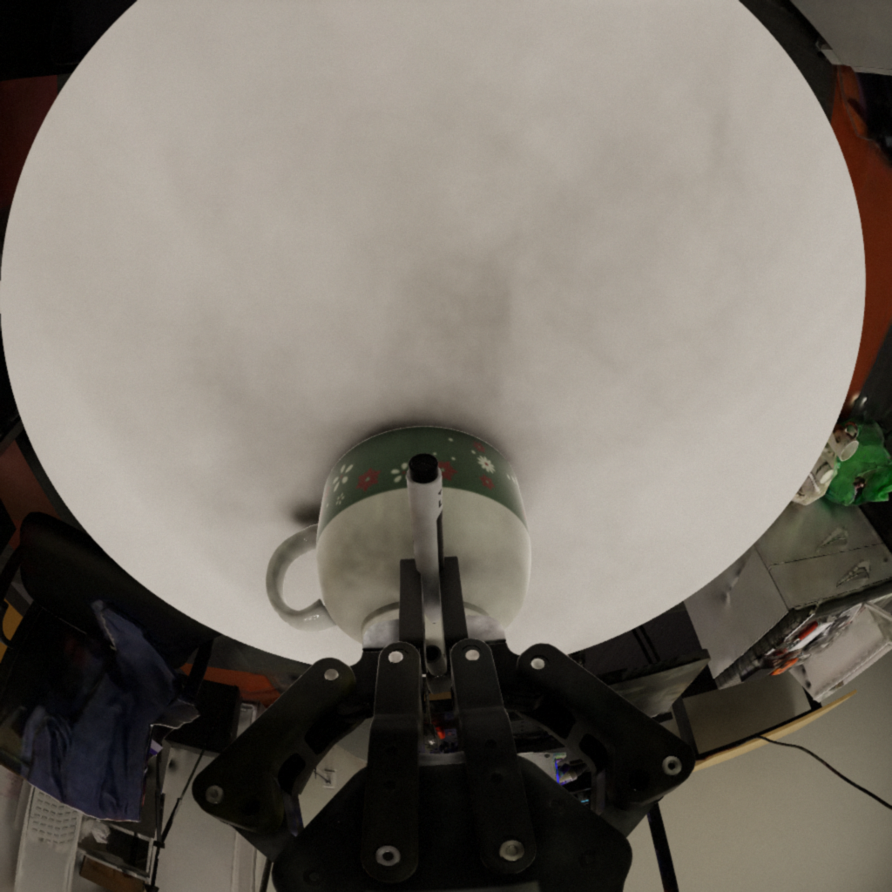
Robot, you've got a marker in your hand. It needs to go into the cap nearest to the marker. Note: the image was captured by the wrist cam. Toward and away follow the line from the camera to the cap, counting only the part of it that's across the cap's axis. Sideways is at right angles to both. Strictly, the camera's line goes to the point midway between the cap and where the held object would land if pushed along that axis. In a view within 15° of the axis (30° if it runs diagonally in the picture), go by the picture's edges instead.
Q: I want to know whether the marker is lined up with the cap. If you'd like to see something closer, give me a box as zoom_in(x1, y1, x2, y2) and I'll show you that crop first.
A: zoom_in(410, 580, 510, 680)
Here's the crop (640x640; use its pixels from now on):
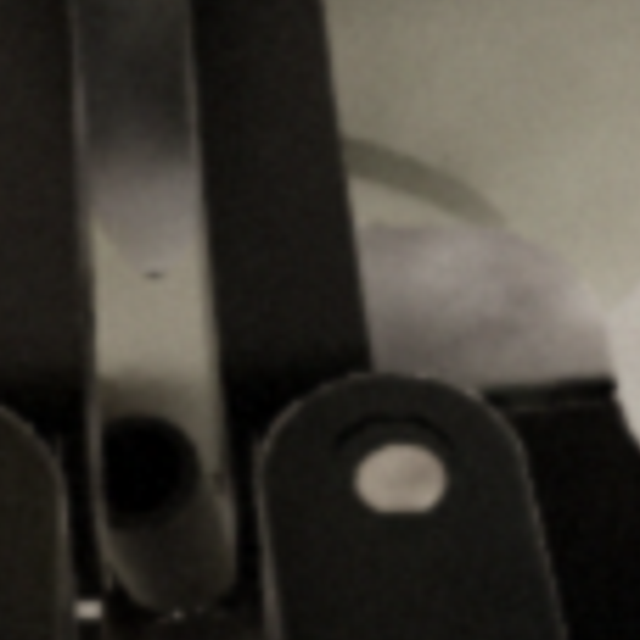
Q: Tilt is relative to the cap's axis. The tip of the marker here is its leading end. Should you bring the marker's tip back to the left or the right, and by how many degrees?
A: The right, 9°
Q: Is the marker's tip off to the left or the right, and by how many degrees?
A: The left, 9°
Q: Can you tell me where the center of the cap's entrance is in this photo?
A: (134, 471)
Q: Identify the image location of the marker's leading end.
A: (154, 275)
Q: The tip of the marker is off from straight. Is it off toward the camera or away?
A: away
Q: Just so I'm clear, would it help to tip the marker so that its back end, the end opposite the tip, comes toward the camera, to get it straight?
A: No
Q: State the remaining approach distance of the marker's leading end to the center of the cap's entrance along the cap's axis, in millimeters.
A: 34 mm
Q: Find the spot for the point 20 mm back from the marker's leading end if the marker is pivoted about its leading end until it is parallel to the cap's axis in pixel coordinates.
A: (88, 125)
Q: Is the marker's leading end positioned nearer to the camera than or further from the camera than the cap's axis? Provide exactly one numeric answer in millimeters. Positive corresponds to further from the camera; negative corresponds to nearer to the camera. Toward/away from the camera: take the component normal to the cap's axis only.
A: -4
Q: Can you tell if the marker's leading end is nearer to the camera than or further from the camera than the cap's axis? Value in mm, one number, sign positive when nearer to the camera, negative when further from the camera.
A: 4
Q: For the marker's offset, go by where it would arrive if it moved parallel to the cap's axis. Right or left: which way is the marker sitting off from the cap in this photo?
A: right
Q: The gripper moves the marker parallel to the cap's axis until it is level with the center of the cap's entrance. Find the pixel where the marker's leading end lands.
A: (243, 475)
